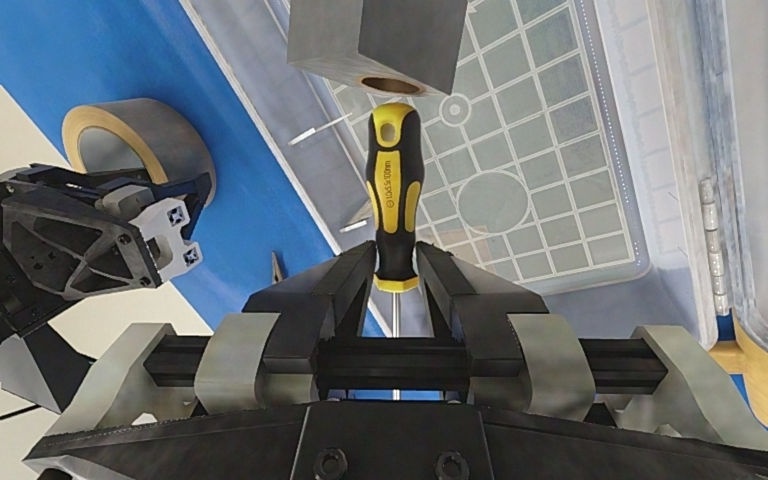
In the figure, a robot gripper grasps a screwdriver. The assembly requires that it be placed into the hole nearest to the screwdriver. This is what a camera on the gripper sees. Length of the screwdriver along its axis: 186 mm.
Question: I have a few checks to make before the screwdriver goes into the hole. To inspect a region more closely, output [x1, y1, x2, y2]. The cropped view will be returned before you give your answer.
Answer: [280, 0, 540, 260]
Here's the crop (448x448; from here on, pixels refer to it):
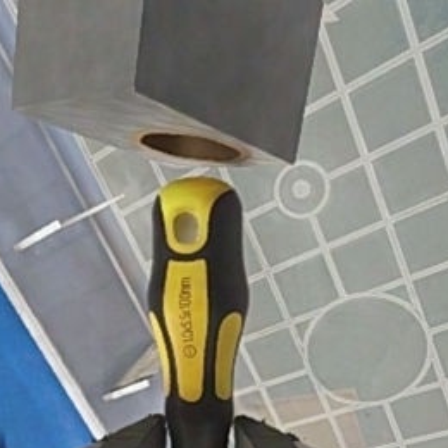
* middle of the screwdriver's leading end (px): (197, 177)
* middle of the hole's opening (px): (189, 148)
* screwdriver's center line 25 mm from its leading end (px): (197, 276)
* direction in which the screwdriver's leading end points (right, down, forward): [-0.01, -0.98, -0.21]
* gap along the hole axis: 6.9 mm
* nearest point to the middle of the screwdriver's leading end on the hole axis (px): (186, 176)
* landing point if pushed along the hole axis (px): (201, 149)
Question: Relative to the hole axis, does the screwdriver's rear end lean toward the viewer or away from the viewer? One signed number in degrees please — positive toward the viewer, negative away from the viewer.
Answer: 1
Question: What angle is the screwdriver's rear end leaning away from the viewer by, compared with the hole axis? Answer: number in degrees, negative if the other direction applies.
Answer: -1
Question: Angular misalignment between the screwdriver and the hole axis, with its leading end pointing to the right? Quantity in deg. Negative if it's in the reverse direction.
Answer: -9
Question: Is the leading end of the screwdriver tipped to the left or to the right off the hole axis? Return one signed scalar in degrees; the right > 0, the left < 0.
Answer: -9
